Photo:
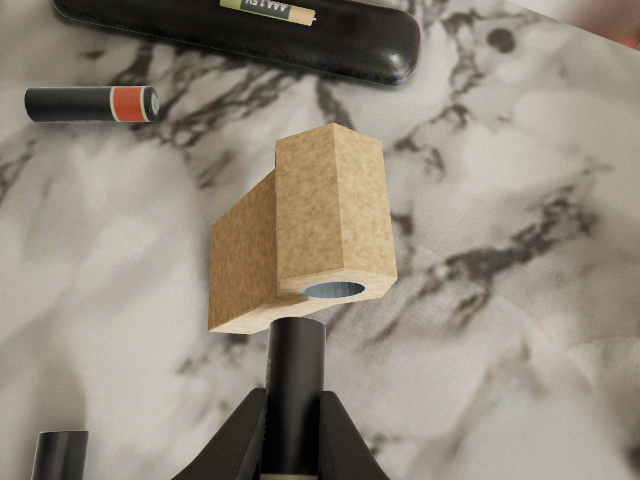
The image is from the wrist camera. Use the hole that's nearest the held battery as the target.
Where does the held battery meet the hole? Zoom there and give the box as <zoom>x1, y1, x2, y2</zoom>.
<zoom>100, 190, 390, 480</zoom>
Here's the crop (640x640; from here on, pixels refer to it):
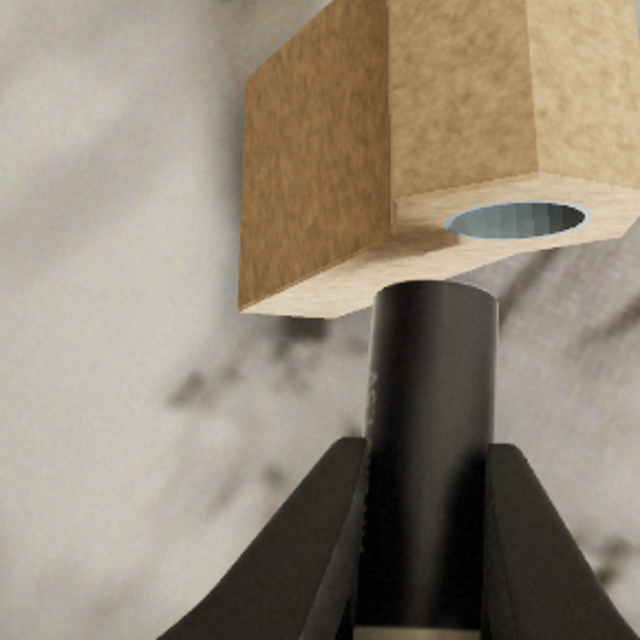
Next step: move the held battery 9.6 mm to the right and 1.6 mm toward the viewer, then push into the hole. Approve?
Not yet. Swing the held battery's back end 5° to the right and 6° away from the viewer, pivoting on its leading end. Then make that move, and slide it straight in.
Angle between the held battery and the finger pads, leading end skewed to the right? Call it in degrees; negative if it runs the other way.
0
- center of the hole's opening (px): [517, 221]
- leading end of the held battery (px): [436, 297]
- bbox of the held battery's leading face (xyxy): [373, 277, 499, 315]
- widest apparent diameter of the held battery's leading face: 125 px
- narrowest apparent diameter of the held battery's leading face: 38 px
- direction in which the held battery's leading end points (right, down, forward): [0.03, -0.89, 0.46]
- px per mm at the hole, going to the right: 8.8
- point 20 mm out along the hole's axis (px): [529, 403]
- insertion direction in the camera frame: [-0.05, -0.93, 0.37]
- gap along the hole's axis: 7.8 mm
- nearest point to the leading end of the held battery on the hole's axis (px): [522, 289]
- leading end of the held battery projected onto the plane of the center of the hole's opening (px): [433, 230]
